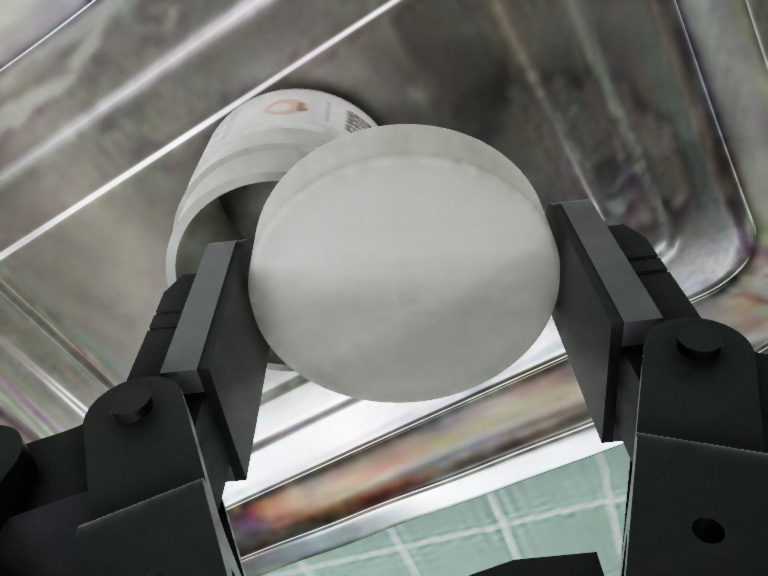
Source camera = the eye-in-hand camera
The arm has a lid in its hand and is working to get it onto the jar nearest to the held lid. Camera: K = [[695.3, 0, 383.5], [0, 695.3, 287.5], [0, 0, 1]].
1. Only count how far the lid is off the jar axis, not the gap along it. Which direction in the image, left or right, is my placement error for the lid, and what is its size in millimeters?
Right, 21.5 mm
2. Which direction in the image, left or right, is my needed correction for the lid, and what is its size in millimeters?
Left, 21.5 mm
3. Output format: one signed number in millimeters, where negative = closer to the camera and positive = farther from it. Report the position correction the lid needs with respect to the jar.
9.1
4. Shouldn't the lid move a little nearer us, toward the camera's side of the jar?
No
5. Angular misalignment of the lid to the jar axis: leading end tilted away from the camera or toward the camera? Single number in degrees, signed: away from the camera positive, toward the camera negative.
-4
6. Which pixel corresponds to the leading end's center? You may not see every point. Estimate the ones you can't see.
x=401, y=258
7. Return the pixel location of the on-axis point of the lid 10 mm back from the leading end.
x=404, y=292
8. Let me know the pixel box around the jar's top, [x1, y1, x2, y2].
[166, 171, 404, 371]
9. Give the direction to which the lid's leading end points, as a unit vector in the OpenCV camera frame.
[-0.03, -0.62, 0.79]
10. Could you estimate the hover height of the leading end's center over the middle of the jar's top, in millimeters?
4.7 mm
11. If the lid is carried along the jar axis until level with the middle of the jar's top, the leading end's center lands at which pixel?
x=400, y=245
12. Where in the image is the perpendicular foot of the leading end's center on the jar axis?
x=283, y=294
